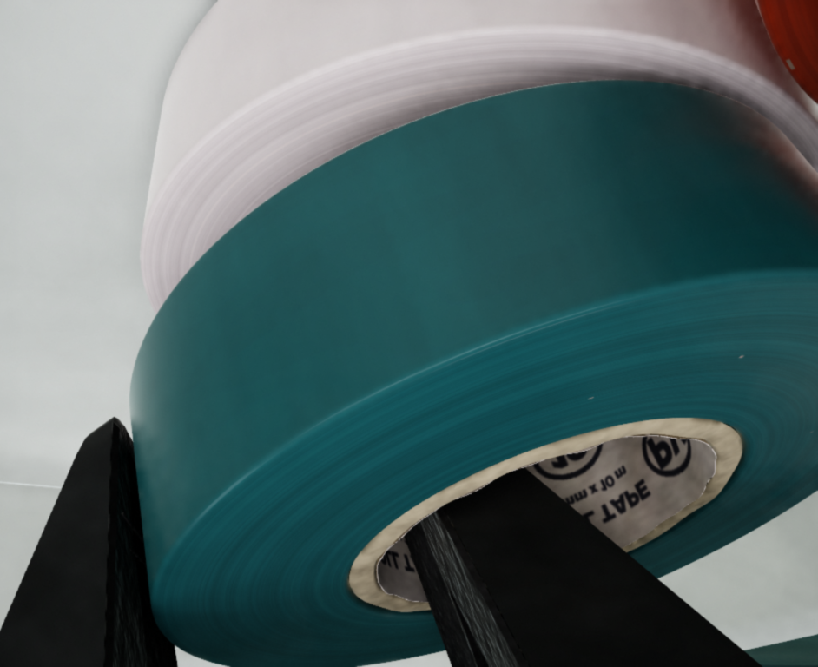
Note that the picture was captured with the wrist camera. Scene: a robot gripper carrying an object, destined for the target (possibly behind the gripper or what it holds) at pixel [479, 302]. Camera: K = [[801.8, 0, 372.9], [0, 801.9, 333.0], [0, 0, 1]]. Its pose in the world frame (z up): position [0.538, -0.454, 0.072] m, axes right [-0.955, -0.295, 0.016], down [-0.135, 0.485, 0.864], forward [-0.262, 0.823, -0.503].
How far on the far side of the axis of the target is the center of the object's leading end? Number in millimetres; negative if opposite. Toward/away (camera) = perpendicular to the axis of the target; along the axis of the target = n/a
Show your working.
Leading end at [477, 364], target at [479, 302]
Gap along the axis ≈ 10.1 mm
Pushed straight on, it lands at [470, 283]
Its miss has a component of 18.9 px closer to the camera
Scale that way ≈ 4.77 px/mm
Offset = 18.9 / 4.77 = 4.0 mm
Final answer: -4.0

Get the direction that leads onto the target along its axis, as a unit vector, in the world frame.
[0.00, 0.00, -1.00]

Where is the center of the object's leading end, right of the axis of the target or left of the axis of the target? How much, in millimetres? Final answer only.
0.8 mm left

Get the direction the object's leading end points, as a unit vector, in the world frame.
[0.21, 0.16, -0.96]

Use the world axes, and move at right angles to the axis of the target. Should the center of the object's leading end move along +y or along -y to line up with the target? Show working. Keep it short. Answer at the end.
Move right ≈ 0.8 mm, along [-0.90, -0.44, 0.00]
Move farther from the camera ≈ 4.0 mm, along [-0.44, 0.90, 0.00]
y: 0.8 × -0.44 + 4.0 × 0.9 = 3.2 mm
Final answer: +y

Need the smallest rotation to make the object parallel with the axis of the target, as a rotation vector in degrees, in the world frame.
[-9, 12, 0]

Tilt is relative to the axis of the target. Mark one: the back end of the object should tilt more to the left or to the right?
left

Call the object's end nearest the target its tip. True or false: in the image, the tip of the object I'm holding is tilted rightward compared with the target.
False

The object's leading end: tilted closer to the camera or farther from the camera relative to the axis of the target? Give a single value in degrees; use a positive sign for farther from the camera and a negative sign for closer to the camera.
3

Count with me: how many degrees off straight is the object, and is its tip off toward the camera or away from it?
3 degrees, away from the camera.

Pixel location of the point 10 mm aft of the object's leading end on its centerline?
[512, 446]

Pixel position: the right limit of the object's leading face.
[793, 262]

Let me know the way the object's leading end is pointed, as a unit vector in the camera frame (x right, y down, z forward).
[-0.26, -0.78, 0.56]

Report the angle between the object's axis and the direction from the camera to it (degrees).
60

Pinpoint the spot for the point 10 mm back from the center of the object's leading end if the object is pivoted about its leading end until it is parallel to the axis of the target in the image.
[486, 454]
